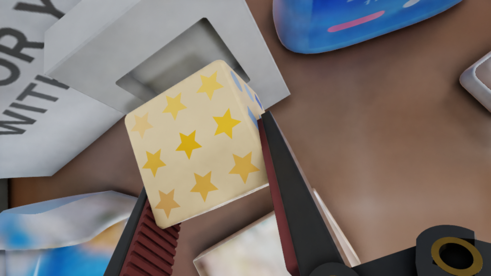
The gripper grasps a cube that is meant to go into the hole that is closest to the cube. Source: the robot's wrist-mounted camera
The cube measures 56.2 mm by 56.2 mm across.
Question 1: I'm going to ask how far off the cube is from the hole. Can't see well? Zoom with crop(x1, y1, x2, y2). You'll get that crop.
crop(60, 0, 330, 270)
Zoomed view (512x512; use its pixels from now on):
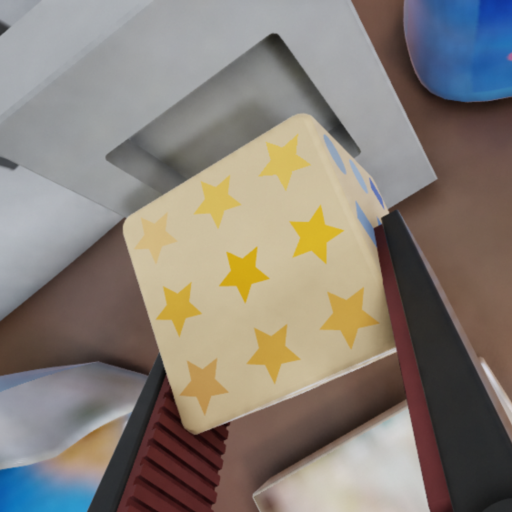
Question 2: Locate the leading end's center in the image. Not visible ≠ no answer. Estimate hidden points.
x=262, y=194
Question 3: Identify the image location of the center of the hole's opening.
x=249, y=155
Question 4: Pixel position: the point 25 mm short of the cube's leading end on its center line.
x=293, y=271
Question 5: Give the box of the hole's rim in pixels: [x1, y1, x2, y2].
[101, 29, 362, 236]
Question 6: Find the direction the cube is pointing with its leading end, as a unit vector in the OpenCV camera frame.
[-0.39, -0.89, 0.23]
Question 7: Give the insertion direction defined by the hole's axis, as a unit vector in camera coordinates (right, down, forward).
[-0.37, -0.81, 0.46]
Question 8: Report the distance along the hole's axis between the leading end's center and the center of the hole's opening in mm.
16 mm
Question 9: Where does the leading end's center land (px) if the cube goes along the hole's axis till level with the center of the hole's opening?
x=248, y=157
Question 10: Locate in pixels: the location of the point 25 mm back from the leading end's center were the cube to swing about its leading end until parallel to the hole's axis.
x=288, y=263
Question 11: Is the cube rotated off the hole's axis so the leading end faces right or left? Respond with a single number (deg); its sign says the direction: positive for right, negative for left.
-0.7
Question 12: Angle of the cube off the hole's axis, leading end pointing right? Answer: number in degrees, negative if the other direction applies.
-0.7
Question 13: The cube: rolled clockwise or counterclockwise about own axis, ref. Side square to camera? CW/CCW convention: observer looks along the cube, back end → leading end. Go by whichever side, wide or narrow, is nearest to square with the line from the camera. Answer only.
Counterclockwise
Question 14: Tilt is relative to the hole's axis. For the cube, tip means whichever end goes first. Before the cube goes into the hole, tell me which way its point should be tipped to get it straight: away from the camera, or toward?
Away
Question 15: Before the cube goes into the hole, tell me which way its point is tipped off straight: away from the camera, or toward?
Toward
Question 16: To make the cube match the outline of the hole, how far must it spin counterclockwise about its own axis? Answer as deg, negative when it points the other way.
-1.0
